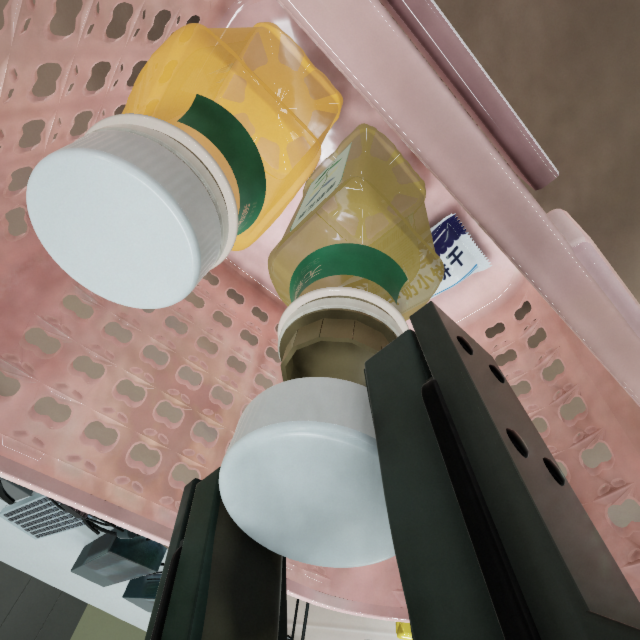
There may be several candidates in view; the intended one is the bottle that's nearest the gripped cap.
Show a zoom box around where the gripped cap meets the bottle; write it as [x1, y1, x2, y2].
[200, 210, 570, 580]
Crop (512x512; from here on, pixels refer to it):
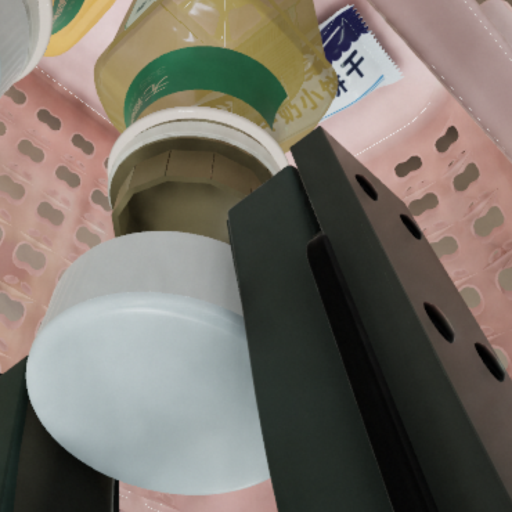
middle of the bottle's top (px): [190, 236]
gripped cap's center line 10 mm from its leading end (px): [166, 393]
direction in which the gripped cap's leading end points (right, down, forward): [0.15, -0.45, 0.88]
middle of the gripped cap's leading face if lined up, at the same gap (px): [172, 365]
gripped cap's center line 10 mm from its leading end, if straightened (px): [166, 402]
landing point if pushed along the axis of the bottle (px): [194, 203]

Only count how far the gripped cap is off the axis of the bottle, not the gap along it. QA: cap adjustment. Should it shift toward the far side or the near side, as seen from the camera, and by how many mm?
Far side, 9.5 mm

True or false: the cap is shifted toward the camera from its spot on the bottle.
True

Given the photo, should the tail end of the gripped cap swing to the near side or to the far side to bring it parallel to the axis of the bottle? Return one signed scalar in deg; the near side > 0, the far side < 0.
-12

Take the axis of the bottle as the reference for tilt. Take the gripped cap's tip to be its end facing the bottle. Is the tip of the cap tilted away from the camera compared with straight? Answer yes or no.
yes
